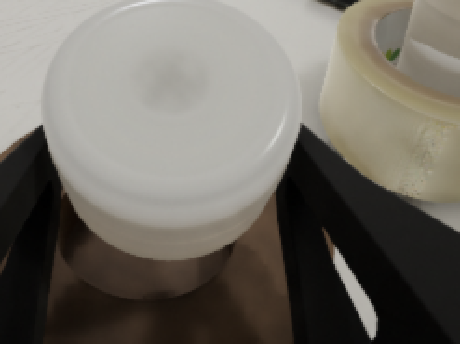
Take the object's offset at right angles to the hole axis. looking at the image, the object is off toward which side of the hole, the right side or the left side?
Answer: the right side

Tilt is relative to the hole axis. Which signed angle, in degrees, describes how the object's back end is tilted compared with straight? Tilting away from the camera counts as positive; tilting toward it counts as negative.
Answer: -18°

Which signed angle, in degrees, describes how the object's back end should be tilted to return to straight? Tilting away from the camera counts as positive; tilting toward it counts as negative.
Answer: +18°

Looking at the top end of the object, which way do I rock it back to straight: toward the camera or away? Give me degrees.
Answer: Away from the camera, 18°

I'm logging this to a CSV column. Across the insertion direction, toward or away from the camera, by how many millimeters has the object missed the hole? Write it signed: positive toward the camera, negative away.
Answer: 3.9

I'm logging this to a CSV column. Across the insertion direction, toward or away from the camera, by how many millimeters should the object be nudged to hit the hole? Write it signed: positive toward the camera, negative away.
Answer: -3.9

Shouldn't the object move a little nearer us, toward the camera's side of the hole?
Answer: No
